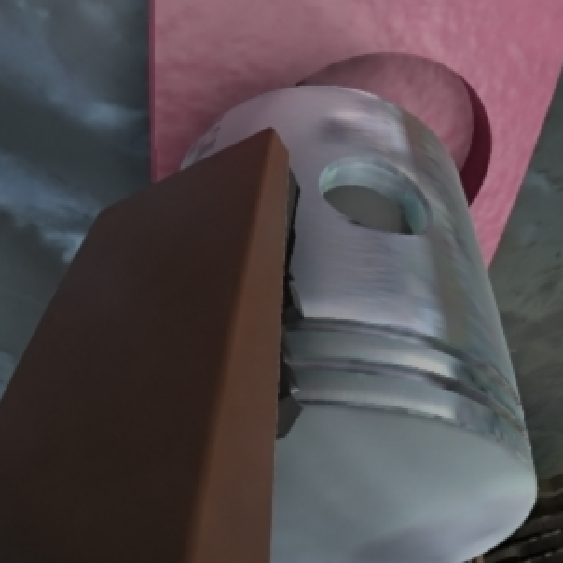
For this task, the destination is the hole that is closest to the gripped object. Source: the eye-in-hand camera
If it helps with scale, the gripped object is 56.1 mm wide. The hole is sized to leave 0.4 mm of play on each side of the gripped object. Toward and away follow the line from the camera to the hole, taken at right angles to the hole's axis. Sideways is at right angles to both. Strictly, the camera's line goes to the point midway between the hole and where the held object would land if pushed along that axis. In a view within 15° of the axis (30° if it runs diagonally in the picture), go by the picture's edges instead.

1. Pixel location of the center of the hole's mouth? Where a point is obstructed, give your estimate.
(373, 174)

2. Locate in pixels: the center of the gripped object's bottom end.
(318, 217)

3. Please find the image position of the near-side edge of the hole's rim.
(329, 64)

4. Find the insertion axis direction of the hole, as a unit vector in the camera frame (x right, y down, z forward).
[-0.19, -0.64, 0.75]

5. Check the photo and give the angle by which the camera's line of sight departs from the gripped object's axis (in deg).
38 degrees

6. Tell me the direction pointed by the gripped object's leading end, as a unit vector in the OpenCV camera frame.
[0.04, -0.65, 0.76]

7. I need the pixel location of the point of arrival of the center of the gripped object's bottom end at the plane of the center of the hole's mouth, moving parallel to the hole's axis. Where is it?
(304, 178)

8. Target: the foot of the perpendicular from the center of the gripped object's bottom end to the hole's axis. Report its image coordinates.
(393, 212)

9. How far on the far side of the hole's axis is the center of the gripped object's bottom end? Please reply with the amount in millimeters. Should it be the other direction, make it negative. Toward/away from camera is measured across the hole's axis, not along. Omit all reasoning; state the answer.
-6.5

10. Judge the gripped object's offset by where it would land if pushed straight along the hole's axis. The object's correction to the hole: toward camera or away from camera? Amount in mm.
Away from camera, 6.5 mm.

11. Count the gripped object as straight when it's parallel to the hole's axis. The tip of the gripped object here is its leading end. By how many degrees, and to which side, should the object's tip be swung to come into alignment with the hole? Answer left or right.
12 degrees, left

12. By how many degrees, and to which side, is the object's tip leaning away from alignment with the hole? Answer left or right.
12 degrees, right

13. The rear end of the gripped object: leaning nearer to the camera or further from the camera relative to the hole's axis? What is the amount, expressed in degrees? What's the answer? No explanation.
nearer, 5 degrees

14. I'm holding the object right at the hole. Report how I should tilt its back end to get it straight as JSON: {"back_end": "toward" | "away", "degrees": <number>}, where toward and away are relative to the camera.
{"back_end": "away", "degrees": 5}

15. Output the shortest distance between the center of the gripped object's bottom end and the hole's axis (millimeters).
15.3 mm
